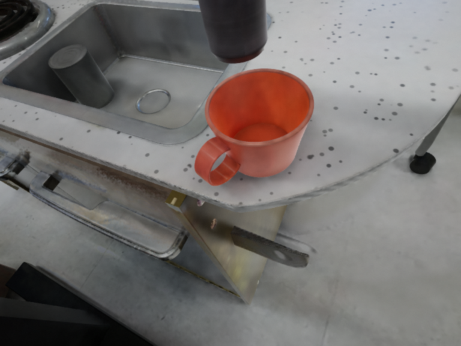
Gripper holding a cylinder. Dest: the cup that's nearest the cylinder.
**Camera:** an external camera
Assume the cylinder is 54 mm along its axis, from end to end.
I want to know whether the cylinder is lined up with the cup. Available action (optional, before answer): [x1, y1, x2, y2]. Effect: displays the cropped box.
[130, 0, 380, 250]
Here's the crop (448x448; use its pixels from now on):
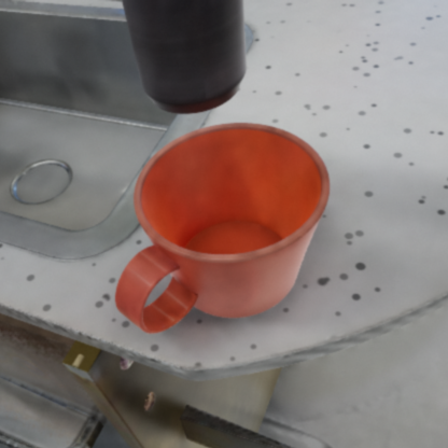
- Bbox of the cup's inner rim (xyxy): [140, 126, 321, 253]
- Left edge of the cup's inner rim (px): [140, 194]
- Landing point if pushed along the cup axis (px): [204, 165]
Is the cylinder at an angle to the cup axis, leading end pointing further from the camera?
No
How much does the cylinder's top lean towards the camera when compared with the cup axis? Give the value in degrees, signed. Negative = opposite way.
-3
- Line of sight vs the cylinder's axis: 61°
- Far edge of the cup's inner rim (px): [221, 127]
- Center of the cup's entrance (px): [228, 183]
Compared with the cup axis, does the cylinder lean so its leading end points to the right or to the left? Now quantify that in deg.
1° right
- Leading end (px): [195, 88]
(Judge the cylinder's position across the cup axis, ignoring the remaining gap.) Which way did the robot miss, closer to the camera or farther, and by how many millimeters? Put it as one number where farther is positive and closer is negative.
+9 mm
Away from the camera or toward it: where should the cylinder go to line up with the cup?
Toward it
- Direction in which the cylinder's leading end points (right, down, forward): [0.16, 0.58, 0.80]
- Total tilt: 3°
